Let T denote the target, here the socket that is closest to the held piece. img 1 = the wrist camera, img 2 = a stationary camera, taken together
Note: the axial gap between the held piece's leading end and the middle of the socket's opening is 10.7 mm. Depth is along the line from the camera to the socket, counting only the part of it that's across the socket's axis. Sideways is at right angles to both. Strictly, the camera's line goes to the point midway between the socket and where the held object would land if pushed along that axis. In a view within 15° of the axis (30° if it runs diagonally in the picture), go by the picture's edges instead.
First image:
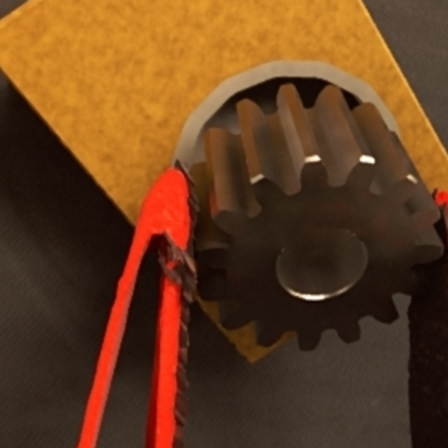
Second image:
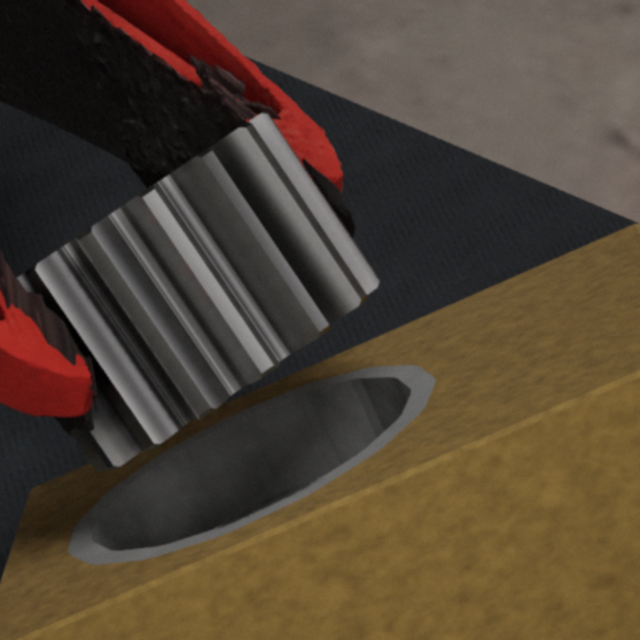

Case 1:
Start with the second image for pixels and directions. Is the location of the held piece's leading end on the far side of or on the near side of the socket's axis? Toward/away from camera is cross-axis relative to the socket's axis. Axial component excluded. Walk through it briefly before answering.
The second image: leading end at (240, 377), socket at (250, 460)
The first image: leading end at (297, 179), socket at (291, 177)
Let g be the gap along the axis, d the offset away from the second image's camera, and s the offset to the right in the second image
s ≈ 3.4 mm
In the second image it looks 9.9 mm out along the axis: 0.97 g + 0.26 d = 9.9
In the first image it looks 0.9 mm across the axis (right is positive): -0.97 d - 0.26 s = 0.9
Solving: g = 10.7 mm, d = -1.8 mm
Answer: near side
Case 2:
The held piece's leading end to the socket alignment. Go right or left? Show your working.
Leading end at (240, 377), socket at (250, 460)
Gap along the axis ≈ 10.7 mm
Pushed straight in, it lands at (276, 452)
Its miss has a component of 26.9 px right
Scale that way ≈ 7.94 px/mm
Offset = 26.9 / 7.94 = 3.4 mm
Answer: left
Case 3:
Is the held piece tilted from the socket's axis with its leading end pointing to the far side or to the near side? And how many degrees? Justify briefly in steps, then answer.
If it were straight, the held piece would be seen about 77° from end-on
It's seen about 86° from end-on
Its tail end leans 86 - 77 = 9° to the far side, so its leading end points to the near side
Answer: 9° to the near side
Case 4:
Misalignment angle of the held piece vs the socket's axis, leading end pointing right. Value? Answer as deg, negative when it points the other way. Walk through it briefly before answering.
Leading end at (240, 377)
20 mm back along its center line: (149, 244)
If it were straight, that would be at (171, 234)
The difference has a component of 23.9 px left
At about 8.13 px/mm, that's 23.9 / 8.13 = 2.9 mm
Its tail end leans asin(2.9 / 20) = 8° that way, so its leading end points right
Answer: 8
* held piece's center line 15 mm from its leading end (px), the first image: (310, 225)
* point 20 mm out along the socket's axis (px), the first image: (310, 215)
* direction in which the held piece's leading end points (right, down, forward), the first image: [-0.16, -0.55, 0.82]
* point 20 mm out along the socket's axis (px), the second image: (182, 320)
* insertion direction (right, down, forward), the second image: [0.41, 0.87, 0.26]
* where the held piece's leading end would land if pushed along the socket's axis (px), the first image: (287, 160)
